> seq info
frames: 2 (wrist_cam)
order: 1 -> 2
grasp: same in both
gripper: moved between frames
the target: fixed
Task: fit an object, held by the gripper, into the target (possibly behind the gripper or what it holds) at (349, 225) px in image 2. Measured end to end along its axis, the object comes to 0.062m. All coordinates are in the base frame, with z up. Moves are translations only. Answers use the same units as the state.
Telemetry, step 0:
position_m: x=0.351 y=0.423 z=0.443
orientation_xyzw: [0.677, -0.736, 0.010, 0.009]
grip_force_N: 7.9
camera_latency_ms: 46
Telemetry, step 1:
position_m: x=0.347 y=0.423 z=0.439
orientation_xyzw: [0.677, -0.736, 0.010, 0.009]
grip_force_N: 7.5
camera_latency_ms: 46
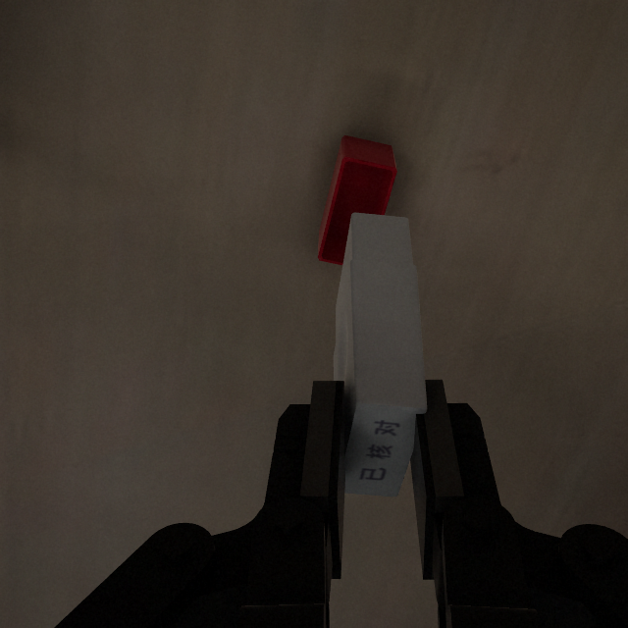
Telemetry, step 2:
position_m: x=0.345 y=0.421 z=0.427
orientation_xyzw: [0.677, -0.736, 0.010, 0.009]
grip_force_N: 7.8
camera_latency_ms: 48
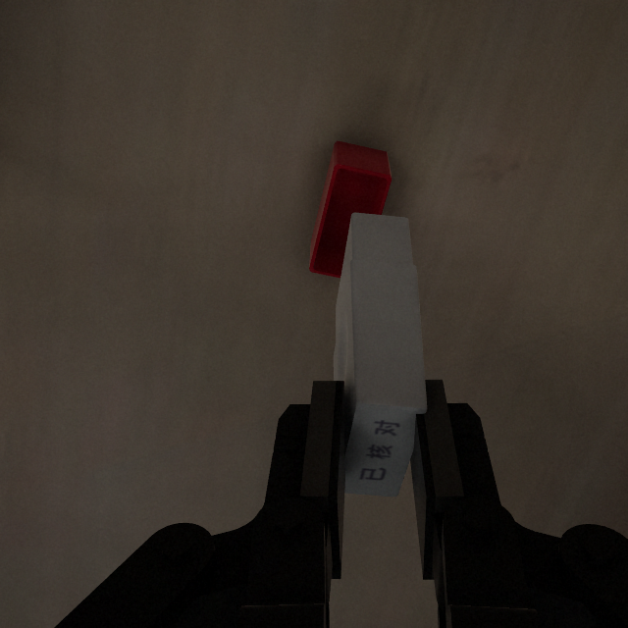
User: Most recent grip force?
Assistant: 7.8 N
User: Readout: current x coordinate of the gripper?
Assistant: 0.345 m
